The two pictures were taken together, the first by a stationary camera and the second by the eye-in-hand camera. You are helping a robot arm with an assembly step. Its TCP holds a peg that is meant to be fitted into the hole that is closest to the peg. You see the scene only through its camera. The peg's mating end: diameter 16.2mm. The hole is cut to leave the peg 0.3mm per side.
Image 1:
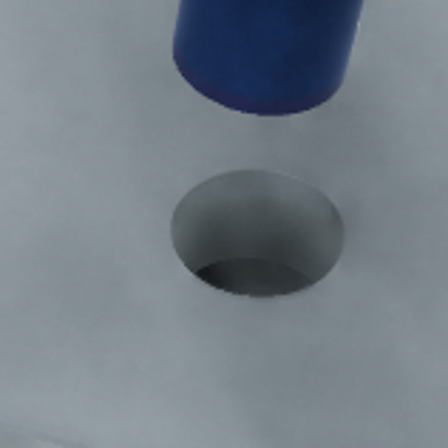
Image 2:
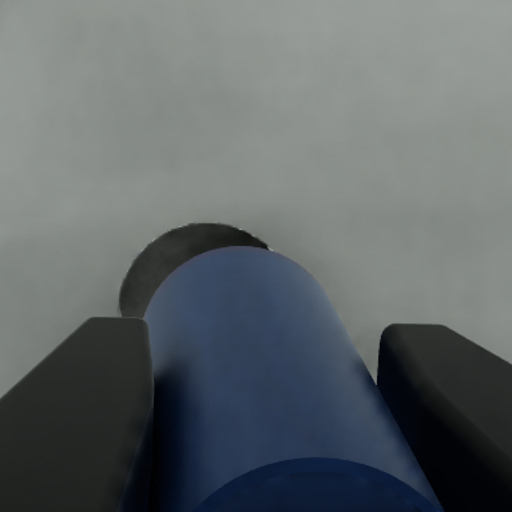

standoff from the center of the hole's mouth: 22.3 mm
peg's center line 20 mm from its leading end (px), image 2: (265, 423)
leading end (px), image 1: (258, 59)
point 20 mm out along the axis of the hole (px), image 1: (268, 86)
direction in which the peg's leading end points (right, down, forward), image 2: [0.01, -0.06, 1.00]
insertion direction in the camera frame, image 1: [0.09, 0.68, 0.73]
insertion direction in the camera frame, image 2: [0.02, 0.05, 1.00]
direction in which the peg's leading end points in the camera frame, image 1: [-0.02, 0.70, 0.72]
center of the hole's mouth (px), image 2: (207, 313)
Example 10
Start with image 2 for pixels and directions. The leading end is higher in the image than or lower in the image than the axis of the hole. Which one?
higher
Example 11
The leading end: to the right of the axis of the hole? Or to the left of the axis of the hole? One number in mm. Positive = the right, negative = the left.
1.4
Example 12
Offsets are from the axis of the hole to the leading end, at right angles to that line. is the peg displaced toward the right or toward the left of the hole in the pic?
toward the right
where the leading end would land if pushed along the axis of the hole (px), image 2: (222, 304)
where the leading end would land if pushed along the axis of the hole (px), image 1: (246, 220)
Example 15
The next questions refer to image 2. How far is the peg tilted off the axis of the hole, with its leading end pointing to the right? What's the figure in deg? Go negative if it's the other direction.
-1
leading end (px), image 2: (239, 343)
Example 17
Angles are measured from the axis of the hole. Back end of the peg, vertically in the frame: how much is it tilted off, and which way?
6°, down
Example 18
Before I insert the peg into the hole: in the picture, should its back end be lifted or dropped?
Lifted
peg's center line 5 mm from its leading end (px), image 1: (266, 18)
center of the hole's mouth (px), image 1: (257, 230)
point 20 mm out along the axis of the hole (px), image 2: (220, 348)
